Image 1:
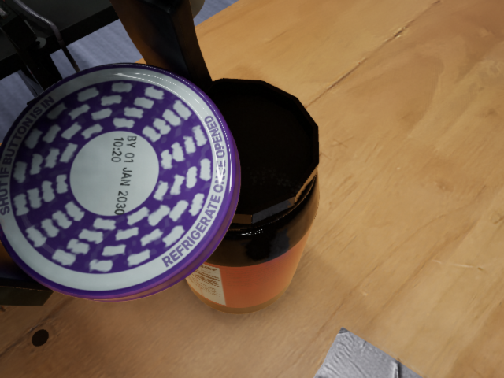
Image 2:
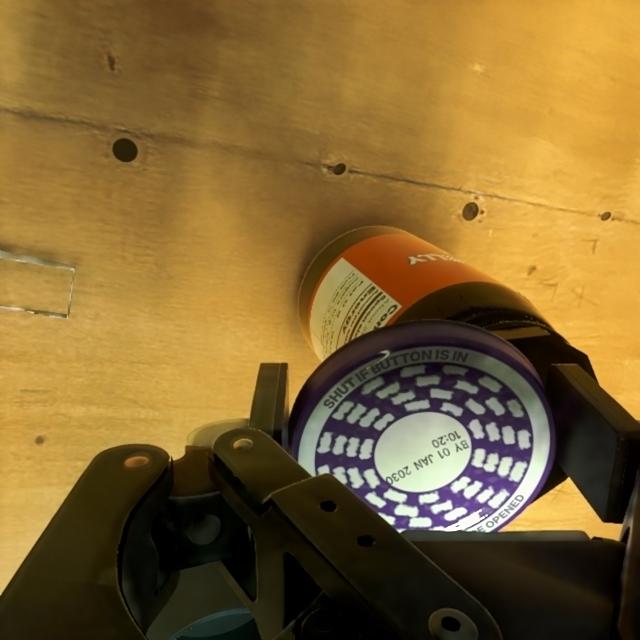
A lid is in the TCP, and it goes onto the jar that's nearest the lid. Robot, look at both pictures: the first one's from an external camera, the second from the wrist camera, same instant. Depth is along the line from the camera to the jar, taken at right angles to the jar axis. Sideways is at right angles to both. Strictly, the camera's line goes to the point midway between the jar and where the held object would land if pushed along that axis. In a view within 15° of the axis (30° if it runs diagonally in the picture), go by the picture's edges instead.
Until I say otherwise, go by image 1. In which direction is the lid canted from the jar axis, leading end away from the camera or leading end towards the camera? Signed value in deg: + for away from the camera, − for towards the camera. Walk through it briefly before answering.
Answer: Leading end at (124, 179)
10 mm back along its center line: (109, 168)
If it were straight, that would be at (113, 159)
The difference has a component of 6.8 px towards the camera
At about 3.09 px/mm, that's 6.8 / 3.09 = 2.2 mm
Its back end leans asin(2.2 / 10) = 13° that way, so its leading end points away from the camera
Answer: +13
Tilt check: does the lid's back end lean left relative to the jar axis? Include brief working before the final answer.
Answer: Leading end at (124, 179)
10 mm back along its center line: (109, 168)
If it were straight, that would be at (113, 159)
The difference has a component of 4.7 px left
At about 3.97 px/mm, that's 4.7 / 3.97 = 1.2 mm
Its back end leans asin(1.2 / 10) = 7° that way, so its leading end points right
Answer: yes
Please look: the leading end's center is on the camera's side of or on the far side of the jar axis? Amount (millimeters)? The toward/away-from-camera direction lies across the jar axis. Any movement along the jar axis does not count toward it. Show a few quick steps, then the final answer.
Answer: Image 1: leading end at (124, 179), jar at (235, 138)
Image 2: leading end at (417, 436), jar at (515, 428)
Let g be the gap along the axis, d the offset away from image 1's camera, and s the offset to the right in image 1
s ≈ -36.8 mm
In image 1 it looks -10.4 mm out along the axis: 0.61 g + 0.77 d + 0.18 s = -10.4
In image 2 it looks 18.0 mm across the axis (down is positive): -1.0 d - 0.06 s = 18.0
Solving: g = 13.7 mm, d = -15.8 mm
Answer: 15.8 mm to the camera's side
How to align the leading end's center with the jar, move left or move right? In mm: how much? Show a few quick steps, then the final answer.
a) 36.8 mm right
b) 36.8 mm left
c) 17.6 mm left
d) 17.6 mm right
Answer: Leading end at (124, 179), jar at (235, 138)
Gap along the axis ≈ 14.0 mm
Pushed straight on, it lands at (136, 202)
Its miss has a component of 110.8 px left
Scale that way ≈ 3.01 px/mm
Offset = 110.8 / 3.01 = 36.8 mm
Answer: a
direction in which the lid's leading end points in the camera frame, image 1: [0.04, 0.27, 0.96]
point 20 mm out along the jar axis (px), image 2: (556, 464)
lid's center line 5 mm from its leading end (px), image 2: (421, 448)
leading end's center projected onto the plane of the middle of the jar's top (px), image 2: (396, 411)
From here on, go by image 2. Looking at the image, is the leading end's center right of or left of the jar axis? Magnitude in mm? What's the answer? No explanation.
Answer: 20.5 mm left
